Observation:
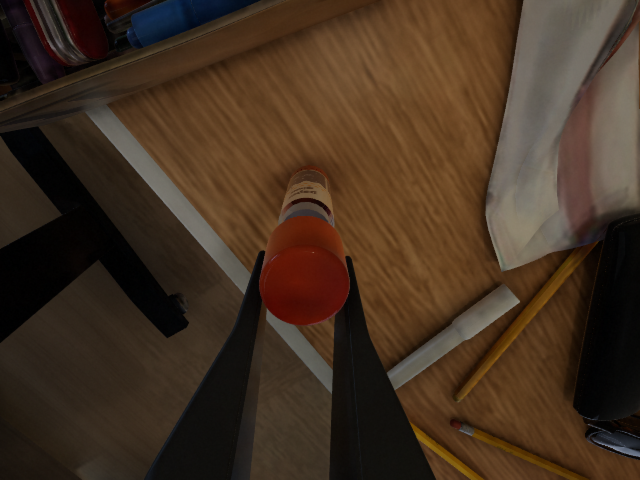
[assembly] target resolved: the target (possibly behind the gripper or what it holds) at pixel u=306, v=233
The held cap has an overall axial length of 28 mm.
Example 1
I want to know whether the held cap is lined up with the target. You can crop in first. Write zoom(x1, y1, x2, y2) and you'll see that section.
zoom(200, 140, 380, 320)
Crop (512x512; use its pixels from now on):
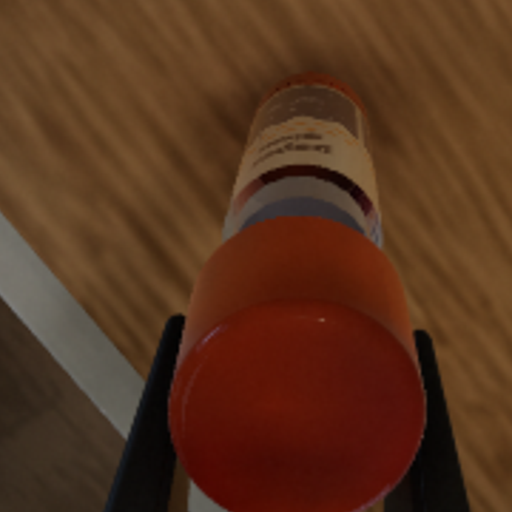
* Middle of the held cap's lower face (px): (298, 318)
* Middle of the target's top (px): (301, 266)
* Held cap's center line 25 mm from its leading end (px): (302, 413)
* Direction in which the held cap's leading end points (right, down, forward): [-0.05, -0.37, 0.93]
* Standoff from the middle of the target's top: 31.6 mm
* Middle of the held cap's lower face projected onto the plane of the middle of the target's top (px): (299, 235)
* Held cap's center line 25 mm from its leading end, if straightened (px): (296, 412)
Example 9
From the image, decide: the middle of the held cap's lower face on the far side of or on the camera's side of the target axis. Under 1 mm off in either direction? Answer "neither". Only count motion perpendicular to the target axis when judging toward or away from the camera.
Camera's side
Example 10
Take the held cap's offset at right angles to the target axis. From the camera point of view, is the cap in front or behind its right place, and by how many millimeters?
In front, 5.0 mm
